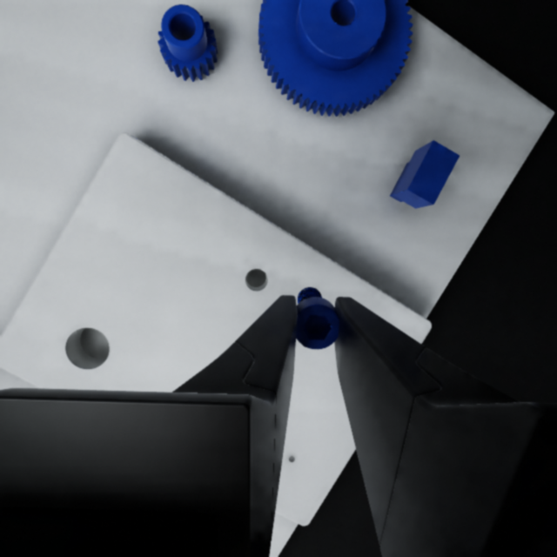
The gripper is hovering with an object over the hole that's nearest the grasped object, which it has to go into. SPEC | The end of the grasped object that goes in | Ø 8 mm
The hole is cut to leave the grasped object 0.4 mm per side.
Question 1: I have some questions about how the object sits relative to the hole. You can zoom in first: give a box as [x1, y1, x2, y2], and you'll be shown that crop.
[170, 190, 350, 370]
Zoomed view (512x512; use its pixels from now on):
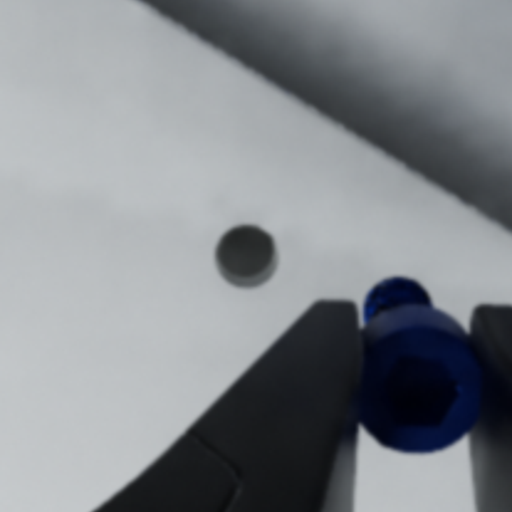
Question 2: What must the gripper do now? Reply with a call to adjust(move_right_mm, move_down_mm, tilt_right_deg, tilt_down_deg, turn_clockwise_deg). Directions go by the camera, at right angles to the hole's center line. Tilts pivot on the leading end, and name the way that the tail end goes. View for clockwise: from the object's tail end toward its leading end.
adjust(-16.6, -3.6, 5, -8, 0)
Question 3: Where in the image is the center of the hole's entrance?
(247, 256)
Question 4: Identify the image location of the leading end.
(397, 308)
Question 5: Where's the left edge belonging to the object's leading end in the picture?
(362, 308)
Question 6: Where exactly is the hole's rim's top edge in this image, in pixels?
(247, 224)
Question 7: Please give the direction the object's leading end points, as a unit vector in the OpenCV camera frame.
[0.01, -0.22, 0.98]
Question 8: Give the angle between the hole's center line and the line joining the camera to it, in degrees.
5 deg
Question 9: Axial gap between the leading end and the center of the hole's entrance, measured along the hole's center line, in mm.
Unclear from nearly end-on: probably 20 to 37 mm. A side view would settle it.
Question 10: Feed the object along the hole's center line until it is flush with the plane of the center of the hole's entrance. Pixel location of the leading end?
(362, 279)
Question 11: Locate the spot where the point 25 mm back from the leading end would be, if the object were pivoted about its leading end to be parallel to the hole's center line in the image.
(439, 344)
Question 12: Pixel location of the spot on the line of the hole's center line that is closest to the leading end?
(254, 279)
